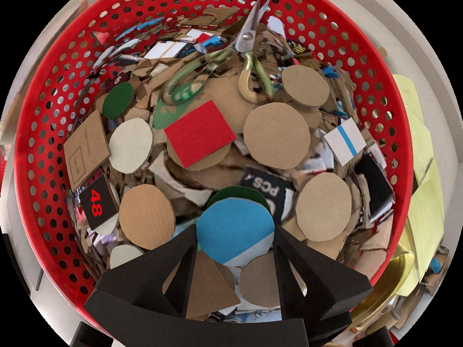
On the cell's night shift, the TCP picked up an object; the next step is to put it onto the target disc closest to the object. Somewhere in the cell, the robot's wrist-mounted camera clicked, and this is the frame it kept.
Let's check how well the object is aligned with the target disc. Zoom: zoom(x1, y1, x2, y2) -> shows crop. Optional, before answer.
zoom(180, 150, 320, 290)
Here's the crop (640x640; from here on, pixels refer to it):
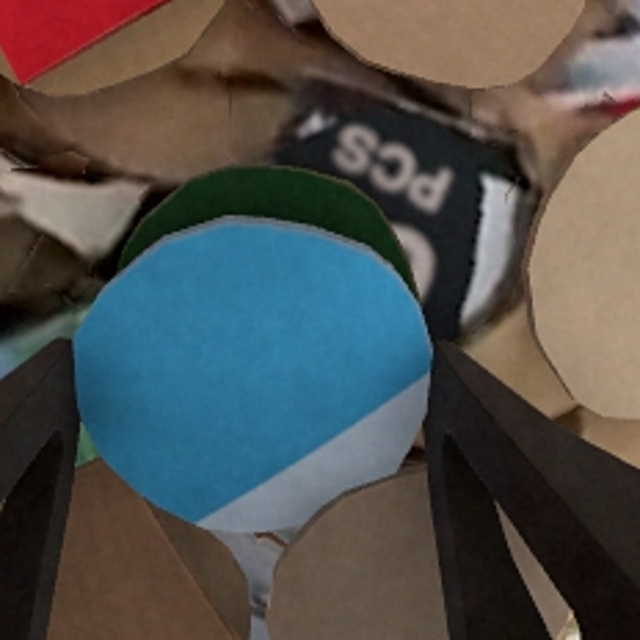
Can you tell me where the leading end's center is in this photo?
(252, 382)
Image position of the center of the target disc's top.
(266, 318)
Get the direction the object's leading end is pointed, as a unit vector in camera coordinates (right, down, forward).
[0.02, -0.09, 1.00]
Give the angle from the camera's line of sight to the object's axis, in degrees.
26.4
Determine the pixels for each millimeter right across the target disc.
6.1
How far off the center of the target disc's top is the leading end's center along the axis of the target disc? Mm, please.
Can't tell exactly when looking along the axis: about 0 to 13 mm. A look from the side would help.
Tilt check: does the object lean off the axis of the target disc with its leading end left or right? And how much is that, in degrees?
0.5° right
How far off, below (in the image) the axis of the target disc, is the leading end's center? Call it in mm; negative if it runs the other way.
9.2
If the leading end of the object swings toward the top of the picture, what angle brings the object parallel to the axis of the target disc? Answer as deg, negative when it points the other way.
-11.2
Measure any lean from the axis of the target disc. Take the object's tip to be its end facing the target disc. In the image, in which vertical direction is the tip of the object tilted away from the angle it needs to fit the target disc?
Up
